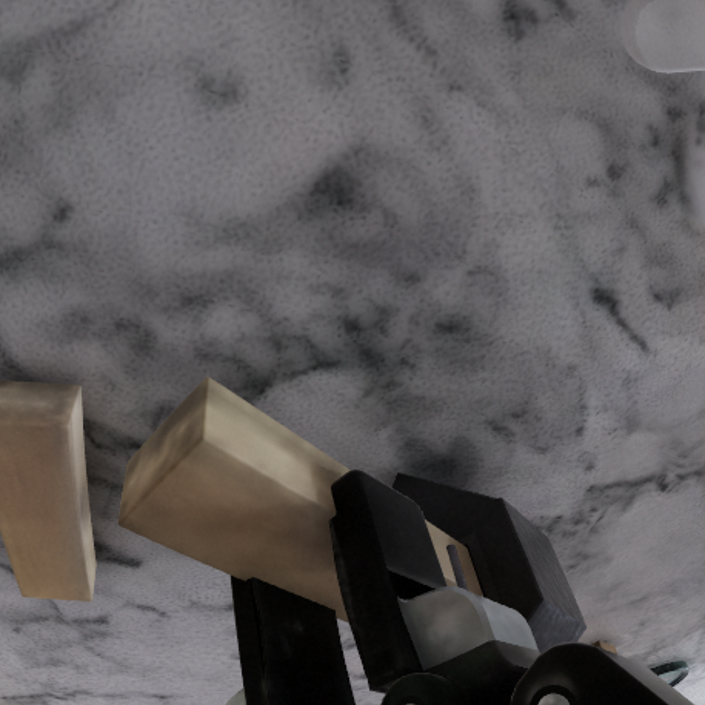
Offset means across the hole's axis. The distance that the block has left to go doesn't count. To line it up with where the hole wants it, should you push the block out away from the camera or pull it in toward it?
Push out
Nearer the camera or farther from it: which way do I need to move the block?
Farther from it.
